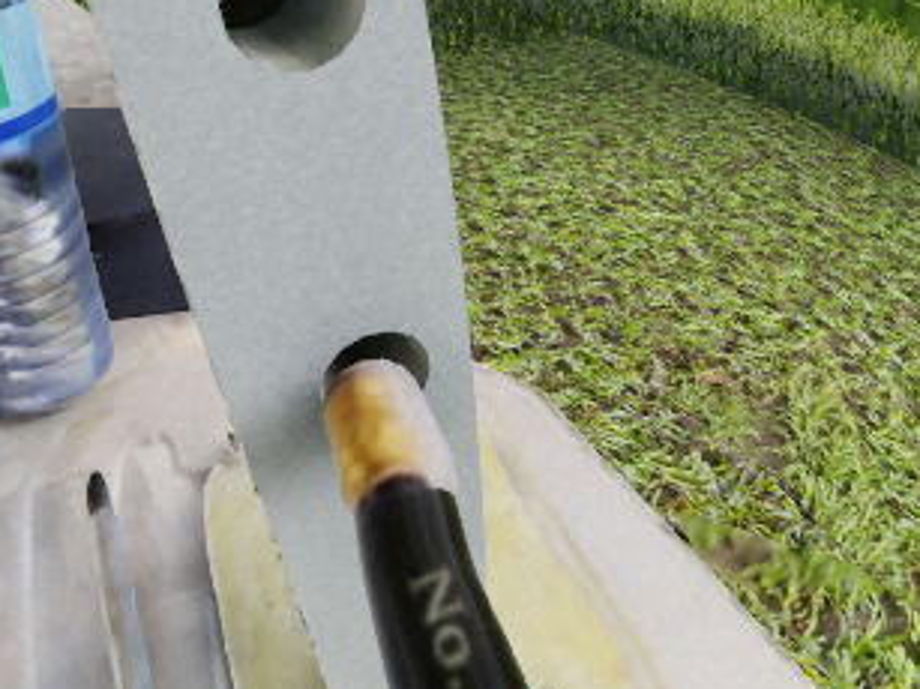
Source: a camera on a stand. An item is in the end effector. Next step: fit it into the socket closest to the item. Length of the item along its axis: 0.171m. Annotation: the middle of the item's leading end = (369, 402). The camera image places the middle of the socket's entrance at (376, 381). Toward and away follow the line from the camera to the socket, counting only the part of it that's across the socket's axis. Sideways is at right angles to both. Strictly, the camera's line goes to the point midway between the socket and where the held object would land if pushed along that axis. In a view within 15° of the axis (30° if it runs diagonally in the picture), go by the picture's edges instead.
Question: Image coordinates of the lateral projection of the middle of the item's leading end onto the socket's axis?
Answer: (383, 393)
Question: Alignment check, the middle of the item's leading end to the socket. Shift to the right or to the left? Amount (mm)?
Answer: Right, 2 mm
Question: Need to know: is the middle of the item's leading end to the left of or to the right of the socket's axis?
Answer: Left
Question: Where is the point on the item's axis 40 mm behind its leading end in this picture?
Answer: (471, 649)
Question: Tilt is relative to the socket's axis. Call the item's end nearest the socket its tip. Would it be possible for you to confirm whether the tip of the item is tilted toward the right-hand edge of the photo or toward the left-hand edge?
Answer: It is tilted toward the right-hand edge.
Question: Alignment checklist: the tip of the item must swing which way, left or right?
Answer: left
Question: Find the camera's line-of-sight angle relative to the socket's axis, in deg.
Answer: 42 deg
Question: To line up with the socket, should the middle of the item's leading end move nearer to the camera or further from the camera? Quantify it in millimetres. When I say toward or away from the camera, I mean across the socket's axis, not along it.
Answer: 0 mm
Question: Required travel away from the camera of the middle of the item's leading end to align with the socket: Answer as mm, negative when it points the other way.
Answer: 0
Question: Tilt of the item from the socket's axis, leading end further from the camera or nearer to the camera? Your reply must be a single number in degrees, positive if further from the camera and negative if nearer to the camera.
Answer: 12
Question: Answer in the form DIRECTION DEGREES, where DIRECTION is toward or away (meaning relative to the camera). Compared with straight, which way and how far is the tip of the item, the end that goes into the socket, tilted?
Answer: away 12
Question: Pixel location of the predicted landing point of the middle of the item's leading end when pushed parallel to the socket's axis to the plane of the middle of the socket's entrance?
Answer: (362, 390)
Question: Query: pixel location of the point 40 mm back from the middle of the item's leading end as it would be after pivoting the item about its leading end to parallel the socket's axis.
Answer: (528, 677)
